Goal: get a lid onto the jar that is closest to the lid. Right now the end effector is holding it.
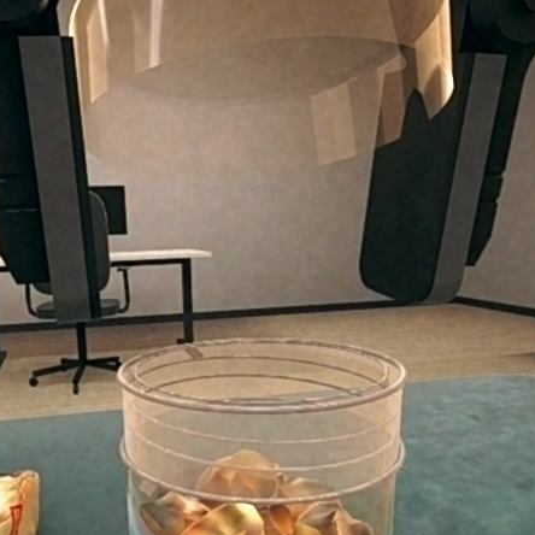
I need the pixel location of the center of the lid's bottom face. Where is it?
[256, 129]
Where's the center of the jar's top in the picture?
[257, 364]
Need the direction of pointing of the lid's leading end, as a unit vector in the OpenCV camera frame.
[0.07, 1.00, 0.06]
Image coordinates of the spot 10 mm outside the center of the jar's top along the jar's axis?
[257, 313]
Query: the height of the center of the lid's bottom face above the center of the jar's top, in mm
40.7 mm
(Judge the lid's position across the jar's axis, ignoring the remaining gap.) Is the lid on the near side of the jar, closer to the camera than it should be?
Yes
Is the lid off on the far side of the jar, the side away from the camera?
No
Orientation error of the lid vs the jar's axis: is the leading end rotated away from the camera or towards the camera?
towards
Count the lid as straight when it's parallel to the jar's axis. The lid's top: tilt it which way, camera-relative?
Toward the camera.
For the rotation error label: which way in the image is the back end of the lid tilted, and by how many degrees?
Left, 3.4°
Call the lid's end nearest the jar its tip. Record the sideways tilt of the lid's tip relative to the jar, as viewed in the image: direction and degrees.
Right, 3.4°
